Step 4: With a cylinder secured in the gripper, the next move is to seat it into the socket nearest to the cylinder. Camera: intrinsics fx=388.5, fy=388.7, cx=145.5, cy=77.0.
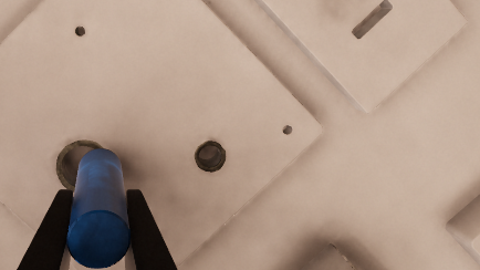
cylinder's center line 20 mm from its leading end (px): [99, 191]
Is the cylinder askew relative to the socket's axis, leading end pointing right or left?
left
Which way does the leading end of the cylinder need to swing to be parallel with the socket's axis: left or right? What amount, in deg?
5° right
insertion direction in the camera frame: [-0.02, -0.14, 0.99]
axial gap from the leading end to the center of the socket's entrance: 5 mm
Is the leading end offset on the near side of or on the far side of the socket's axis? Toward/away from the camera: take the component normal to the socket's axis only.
near side
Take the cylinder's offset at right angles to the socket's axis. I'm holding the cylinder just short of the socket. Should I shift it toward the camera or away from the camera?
I should shift it away from the camera.
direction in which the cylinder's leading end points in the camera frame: [-0.11, -0.14, 0.98]
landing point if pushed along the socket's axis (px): [101, 163]
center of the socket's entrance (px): [83, 167]
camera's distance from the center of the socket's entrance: 15.7 cm
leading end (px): [100, 168]
